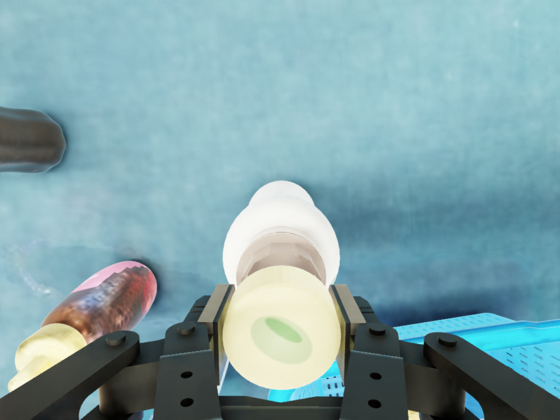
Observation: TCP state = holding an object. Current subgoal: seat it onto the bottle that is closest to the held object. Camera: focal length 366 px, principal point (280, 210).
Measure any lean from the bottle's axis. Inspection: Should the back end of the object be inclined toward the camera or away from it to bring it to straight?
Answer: The back end should be inclined 5° toward the camera.
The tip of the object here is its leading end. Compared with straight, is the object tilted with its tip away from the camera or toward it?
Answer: It's tilted with its tip toward the camera.
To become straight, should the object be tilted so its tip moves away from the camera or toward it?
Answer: It should be tilted so its tip moves away from the camera.
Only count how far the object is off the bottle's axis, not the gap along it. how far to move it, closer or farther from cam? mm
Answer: closer, 4.2 mm
